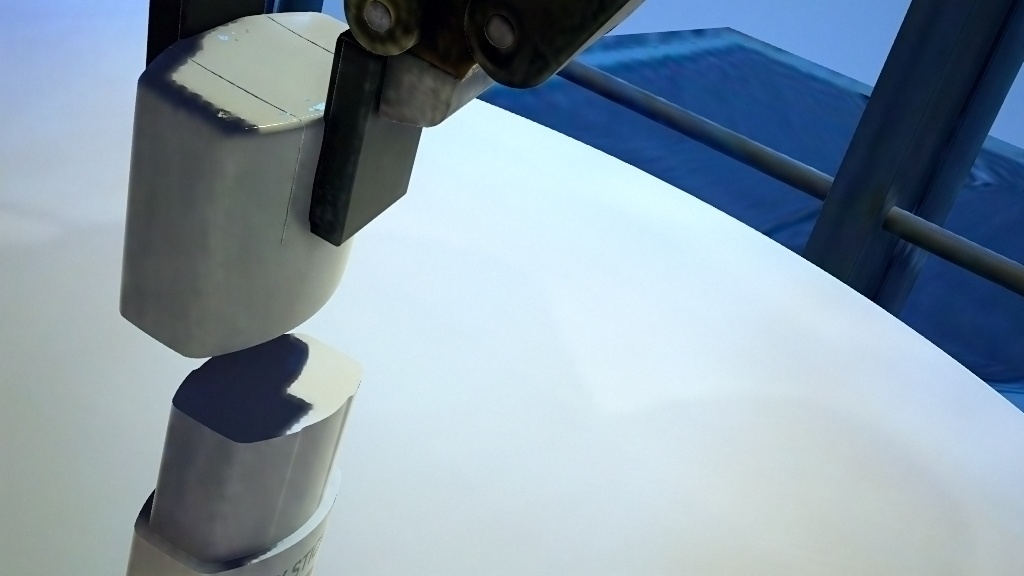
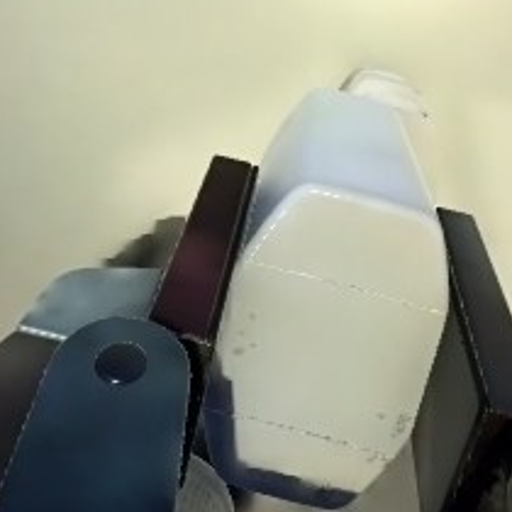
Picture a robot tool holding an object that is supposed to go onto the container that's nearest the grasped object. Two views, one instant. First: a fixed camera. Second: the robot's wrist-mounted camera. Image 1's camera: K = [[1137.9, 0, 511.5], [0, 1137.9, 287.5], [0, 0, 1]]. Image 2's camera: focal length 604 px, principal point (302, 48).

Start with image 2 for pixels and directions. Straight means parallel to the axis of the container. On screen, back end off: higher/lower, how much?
Lower, 10°
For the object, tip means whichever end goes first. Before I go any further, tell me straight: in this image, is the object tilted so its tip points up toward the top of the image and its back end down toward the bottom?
Yes
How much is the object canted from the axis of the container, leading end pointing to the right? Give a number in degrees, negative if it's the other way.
-1
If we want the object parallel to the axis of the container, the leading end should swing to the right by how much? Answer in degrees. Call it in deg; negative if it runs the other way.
1
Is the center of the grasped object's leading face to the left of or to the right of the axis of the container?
left
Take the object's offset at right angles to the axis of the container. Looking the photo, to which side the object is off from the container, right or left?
Left
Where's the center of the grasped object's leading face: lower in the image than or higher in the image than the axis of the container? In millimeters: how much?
higher, 3 mm
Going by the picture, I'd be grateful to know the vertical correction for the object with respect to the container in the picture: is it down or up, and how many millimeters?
Down, 3 mm
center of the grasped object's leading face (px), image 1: (241, 280)
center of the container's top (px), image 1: (275, 382)
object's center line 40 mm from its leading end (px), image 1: (276, 88)
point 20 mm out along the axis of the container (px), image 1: (298, 289)
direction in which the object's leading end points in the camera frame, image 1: [-0.28, 0.77, 0.57]
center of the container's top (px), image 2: (378, 195)
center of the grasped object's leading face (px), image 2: (325, 200)
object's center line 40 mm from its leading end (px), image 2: (321, 337)
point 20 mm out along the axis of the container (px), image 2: (384, 224)
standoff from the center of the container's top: 16 mm
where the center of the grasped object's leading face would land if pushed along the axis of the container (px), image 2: (328, 180)
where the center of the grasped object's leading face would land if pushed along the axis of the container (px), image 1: (224, 354)
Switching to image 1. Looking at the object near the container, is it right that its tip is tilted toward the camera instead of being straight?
No
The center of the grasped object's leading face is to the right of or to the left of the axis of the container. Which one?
left
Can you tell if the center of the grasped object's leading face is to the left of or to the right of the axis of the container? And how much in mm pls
left, 10 mm
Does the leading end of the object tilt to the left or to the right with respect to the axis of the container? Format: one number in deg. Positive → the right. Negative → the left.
2
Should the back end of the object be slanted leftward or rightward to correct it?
It should be slanted rightward.
